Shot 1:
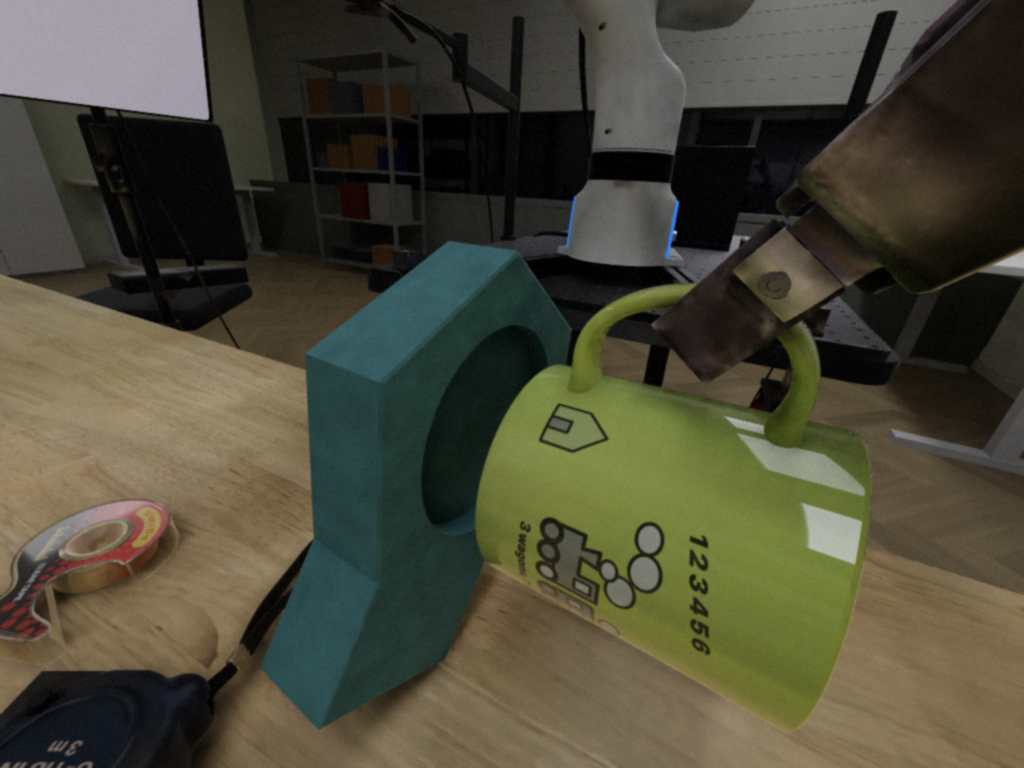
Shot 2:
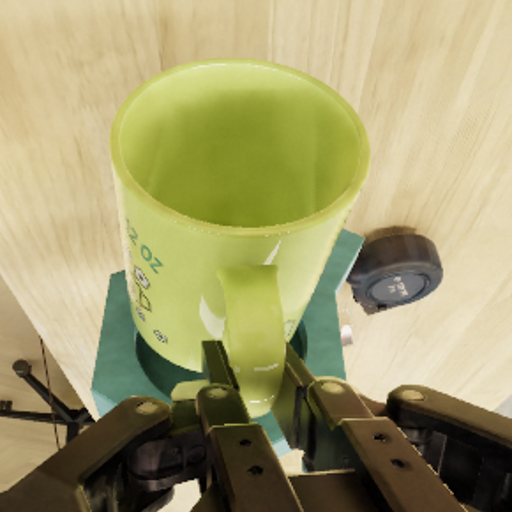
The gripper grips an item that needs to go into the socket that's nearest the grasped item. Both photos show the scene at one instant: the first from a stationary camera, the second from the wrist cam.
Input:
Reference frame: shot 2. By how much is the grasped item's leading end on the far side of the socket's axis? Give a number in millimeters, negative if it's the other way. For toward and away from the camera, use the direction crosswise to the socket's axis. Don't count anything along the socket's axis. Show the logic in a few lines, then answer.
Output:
Shot 2: leading end at (214,297), socket at (220,334)
Shot 1: leading end at (536,464), socket at (497,431)
Let g be the gap along the axis, d the offset away from shot 2's camera, and s the offset to the right in shot 2
s ≈ -5.2 mm
In shot 2 it looks 17.6 mm out along the axis: 0.54 g + 0.84 d + 0.02 s = 17.6
In shot 1 it looks 19.9 mm out along the axis: 0.89 g + 0.19 d - 0.42 s = 19.9
Solving: g = 17.9 mm, d = 9.6 mm
So: 9.6

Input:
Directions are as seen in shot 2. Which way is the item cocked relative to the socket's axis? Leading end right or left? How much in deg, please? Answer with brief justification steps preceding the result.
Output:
Leading end at (214,297)
50 mm back along its center line: (225,228)
If it were straight, that would be at (223,225)
The difference has a component of 2.2 px right
At about 2.45 px/mm, that's 2.2 / 2.45 = 0.9 mm
Its rear end leans asin(0.9 / 50) = 1° that way, so its leading end points left
So: Left, 1°

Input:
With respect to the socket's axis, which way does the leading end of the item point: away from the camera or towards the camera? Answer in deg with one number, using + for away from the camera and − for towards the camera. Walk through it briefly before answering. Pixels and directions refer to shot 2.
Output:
If it were straight, the item would be seen about 37° from end-on
It's seen about 34° from end-on
Its rear end leans 37 - 34 = 3° towards the camera, so its leading end points away from the camera
So: 3
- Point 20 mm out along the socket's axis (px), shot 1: (539,448)
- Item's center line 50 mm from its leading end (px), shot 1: (659,511)
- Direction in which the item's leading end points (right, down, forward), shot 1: [-0.84, -0.24, 0.49]
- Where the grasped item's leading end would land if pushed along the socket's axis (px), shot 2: (212,317)
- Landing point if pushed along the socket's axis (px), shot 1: (500,449)
